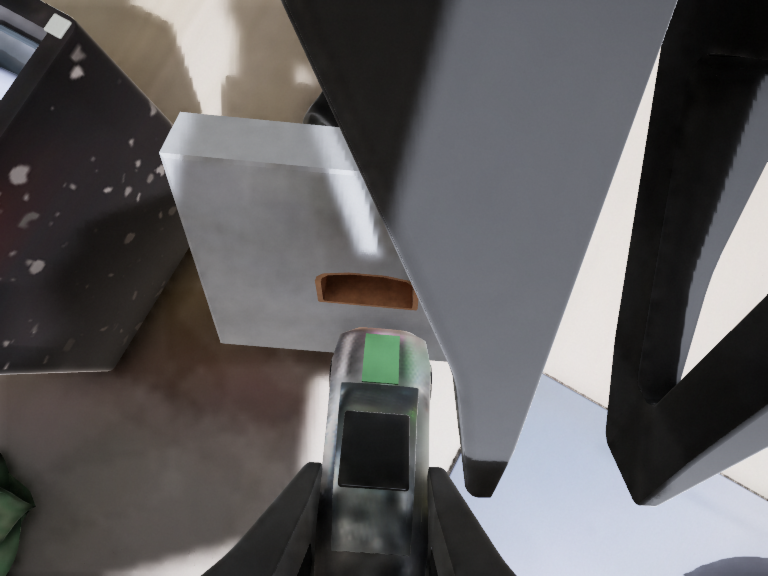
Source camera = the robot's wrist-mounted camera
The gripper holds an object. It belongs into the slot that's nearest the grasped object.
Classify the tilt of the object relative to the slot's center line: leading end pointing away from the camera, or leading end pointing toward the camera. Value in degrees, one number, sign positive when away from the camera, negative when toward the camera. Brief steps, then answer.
If it were straight, the object would be seen about 57° from end-on
It's seen about 56° from end-on
Its rear end leans 57 - 56 = 1° toward the camera, so its leading end points away from the camera
=> 1
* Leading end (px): [383, 332]
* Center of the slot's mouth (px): [368, 290]
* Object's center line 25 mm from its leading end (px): [378, 424]
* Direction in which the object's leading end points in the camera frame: [0.05, -0.77, 0.64]
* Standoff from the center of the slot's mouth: 13.3 mm
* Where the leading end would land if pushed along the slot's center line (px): [385, 291]
